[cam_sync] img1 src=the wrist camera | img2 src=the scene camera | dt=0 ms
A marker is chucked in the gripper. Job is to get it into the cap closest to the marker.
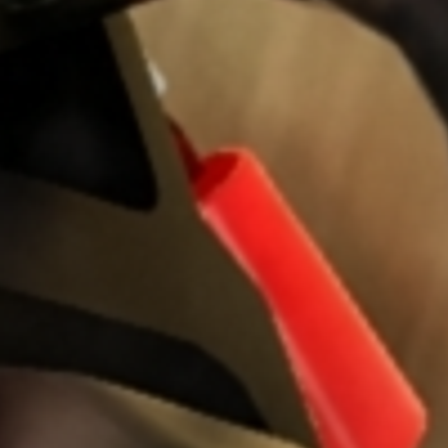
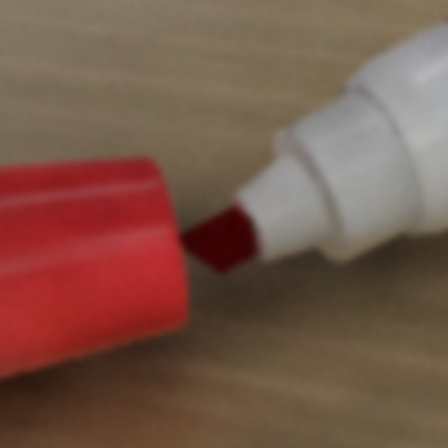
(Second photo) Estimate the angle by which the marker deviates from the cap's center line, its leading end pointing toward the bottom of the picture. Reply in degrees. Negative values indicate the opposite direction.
16
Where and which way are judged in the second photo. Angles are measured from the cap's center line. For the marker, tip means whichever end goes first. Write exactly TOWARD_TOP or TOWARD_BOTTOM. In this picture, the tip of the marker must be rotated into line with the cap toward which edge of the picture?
TOWARD_TOP
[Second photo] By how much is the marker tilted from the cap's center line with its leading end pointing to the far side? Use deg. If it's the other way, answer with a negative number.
-3
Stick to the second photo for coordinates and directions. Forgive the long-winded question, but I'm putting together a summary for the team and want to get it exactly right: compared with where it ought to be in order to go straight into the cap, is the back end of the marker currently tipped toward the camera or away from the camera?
Away
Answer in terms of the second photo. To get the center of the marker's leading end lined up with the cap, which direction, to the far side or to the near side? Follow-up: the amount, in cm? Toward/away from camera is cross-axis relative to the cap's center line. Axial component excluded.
0.31 cm to the far side
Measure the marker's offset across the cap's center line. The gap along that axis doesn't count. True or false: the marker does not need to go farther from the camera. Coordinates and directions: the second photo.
False
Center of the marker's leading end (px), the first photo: (194, 175)
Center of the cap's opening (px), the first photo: (163, 203)
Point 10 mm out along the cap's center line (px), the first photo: (95, 87)
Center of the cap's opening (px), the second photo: (166, 242)
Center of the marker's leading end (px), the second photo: (183, 255)
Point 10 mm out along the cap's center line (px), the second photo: (272, 222)
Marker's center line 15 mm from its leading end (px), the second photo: (327, 180)
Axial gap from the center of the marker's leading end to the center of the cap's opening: 0.08 cm
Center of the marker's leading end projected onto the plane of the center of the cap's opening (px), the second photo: (174, 257)
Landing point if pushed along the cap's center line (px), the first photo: (199, 185)
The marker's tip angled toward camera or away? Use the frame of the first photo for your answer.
away
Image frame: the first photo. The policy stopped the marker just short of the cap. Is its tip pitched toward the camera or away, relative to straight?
Its tip is pitched away from the camera.
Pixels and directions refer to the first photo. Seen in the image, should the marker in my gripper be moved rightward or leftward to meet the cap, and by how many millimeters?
Leftward, 3.1 mm
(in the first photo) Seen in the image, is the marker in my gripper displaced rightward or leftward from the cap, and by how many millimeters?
Rightward, 3.1 mm
